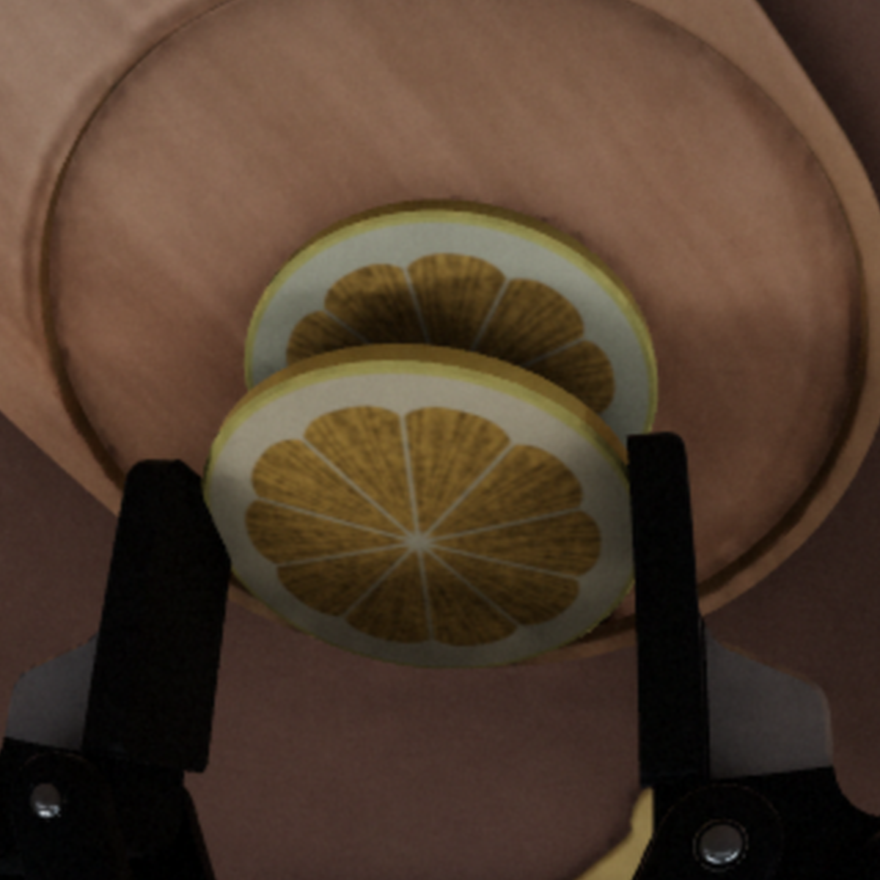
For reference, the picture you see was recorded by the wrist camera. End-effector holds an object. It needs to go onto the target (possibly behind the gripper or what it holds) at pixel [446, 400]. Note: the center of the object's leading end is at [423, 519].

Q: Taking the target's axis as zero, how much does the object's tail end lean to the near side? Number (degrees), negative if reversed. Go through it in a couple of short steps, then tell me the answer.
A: Leading end at [423, 519]
10 mm back along its center line: [411, 576]
If it were straight, that would be at [411, 576]
The difference has a component of 0.4 px to the far side
At about 5.09 px/mm, that's 0.4 / 5.09 = 0.1 mm
Its tail end leans asin(0.1 / 10) = 1° that way, so its leading end points to the near side
Answer: -1
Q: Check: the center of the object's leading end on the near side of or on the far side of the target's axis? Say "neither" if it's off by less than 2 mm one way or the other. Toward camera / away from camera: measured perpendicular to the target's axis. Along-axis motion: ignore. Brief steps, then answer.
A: Leading end at [423, 519], target at [446, 400]
Gap along the axis ≈ 14.6 mm
Pushed straight on, it lands at [437, 447]
Its miss has a component of 47.6 px to the far side
Scale that way ≈ 5.38 px/mm
Offset = 47.6 / 5.38 = 8.8 mm
Answer: Far side
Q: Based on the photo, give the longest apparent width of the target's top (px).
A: 416 px
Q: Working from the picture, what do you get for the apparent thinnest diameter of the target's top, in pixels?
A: 324 px
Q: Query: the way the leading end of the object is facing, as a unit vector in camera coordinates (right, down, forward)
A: [0.16, -0.46, 0.88]
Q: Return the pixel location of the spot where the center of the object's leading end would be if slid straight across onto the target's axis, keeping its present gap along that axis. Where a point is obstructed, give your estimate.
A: [432, 472]
